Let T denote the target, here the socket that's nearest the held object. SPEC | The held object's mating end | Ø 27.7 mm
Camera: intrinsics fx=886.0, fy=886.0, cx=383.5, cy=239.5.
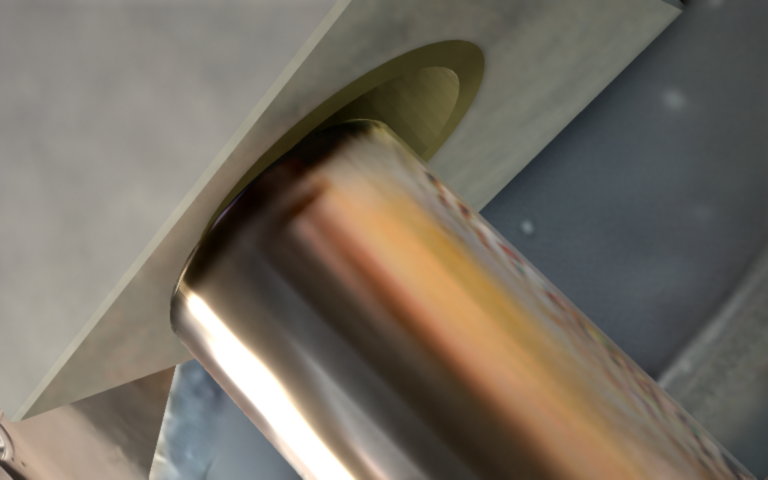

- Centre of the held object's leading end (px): (280, 227)
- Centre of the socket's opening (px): (345, 174)
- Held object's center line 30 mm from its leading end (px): (516, 464)
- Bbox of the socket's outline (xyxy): [223, 66, 459, 269]
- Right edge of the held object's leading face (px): (384, 124)
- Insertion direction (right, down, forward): [-0.61, -0.76, 0.24]
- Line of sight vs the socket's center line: 71°
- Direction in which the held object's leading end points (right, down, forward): [-0.70, -0.67, 0.24]
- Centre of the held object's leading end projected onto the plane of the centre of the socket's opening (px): (264, 206)
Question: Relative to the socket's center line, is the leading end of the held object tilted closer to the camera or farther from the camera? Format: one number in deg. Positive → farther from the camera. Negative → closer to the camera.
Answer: 0
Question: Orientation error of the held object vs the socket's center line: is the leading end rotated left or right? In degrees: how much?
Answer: Left, 7°
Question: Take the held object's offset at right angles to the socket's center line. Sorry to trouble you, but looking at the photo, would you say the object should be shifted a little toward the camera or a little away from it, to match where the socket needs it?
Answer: away
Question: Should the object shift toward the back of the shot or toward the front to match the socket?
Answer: Toward the back
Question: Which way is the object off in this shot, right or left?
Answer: It's off to the left.
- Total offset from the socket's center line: 11.0 mm
